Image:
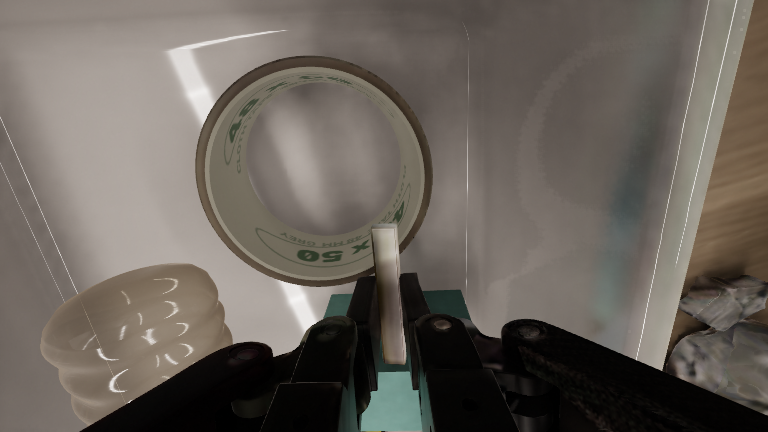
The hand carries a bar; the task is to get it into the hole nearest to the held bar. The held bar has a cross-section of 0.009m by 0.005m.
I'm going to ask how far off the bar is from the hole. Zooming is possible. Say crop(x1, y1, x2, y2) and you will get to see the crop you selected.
crop(330, 290, 440, 400)
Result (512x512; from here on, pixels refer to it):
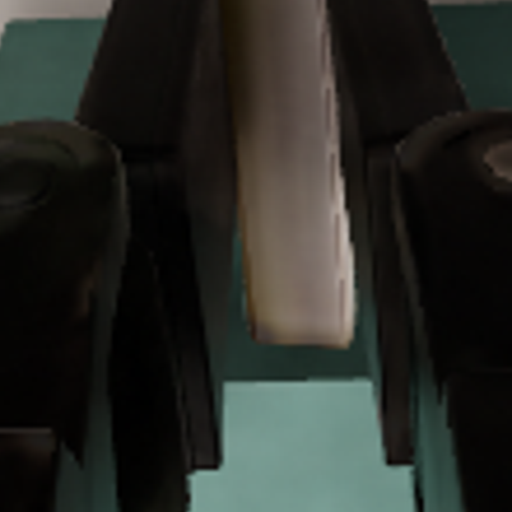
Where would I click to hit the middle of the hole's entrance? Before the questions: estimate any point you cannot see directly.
(299, 298)
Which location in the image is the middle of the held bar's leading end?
(303, 327)
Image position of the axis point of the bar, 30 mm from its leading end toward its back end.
(278, 34)
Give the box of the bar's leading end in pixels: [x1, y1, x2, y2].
[248, 303, 357, 351]
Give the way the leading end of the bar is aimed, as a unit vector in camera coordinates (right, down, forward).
[0.08, 0.94, 0.33]
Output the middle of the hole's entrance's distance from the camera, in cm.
15.0 cm
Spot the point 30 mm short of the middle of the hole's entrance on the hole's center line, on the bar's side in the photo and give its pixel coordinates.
(280, 16)
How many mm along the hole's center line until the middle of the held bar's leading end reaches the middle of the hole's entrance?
2.4 mm
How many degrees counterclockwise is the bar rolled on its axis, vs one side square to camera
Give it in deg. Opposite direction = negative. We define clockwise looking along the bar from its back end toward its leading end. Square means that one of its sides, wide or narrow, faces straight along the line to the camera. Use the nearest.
-10
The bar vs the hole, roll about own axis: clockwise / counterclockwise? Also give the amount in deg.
clockwise, 7°
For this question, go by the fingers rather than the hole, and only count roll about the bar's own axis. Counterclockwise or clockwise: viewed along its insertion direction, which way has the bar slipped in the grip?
It has slipped clockwise in the grip.
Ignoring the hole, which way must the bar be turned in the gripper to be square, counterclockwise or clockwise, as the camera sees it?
It must be turned counterclockwise in the gripper.
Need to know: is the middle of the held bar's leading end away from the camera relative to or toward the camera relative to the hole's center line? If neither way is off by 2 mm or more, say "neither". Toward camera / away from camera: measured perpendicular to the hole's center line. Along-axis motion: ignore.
toward
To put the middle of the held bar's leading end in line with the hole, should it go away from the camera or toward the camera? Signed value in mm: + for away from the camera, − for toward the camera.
6.1
